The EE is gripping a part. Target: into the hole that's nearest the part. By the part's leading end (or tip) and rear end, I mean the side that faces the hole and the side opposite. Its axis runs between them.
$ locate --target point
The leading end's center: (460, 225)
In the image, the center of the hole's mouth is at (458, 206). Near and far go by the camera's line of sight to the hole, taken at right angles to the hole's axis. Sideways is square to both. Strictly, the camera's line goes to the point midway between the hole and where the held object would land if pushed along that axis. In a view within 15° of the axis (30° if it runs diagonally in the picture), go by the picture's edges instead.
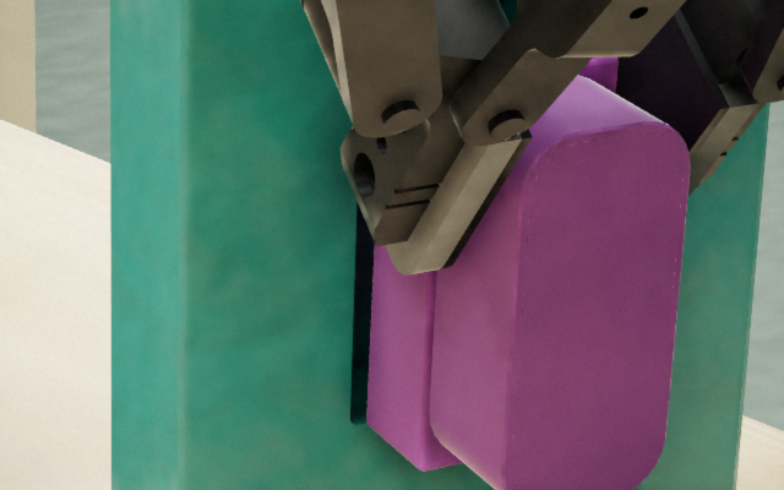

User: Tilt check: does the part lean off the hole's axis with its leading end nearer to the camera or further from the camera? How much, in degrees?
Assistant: Nearer, 1.4°
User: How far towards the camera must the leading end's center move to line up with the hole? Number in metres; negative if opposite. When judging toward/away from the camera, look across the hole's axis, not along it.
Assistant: 0.002
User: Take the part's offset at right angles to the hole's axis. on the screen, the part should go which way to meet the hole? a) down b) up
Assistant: b
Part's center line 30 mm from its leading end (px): (563, 298)
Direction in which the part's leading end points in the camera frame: [-0.48, -0.36, 0.80]
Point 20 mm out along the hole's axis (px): (524, 250)
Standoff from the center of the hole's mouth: 0.001 m
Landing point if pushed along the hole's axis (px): (457, 223)
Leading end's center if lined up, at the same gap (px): (462, 208)
